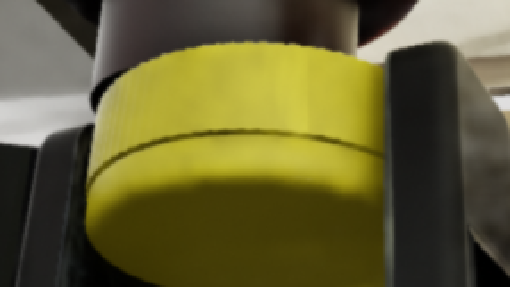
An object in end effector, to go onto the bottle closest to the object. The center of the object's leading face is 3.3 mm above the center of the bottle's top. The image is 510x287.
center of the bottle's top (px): (223,115)
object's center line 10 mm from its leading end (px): (265,213)
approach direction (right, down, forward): [0.04, -0.92, 0.38]
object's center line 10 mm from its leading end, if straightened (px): (265,216)
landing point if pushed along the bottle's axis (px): (271,107)
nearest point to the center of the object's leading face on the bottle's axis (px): (221,140)
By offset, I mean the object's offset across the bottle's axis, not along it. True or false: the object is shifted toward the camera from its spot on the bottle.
True
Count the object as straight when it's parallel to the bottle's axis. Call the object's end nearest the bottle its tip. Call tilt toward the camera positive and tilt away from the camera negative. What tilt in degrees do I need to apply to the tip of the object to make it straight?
+7°
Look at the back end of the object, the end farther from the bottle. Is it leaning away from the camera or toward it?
Toward it
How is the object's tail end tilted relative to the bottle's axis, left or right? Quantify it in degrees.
0°
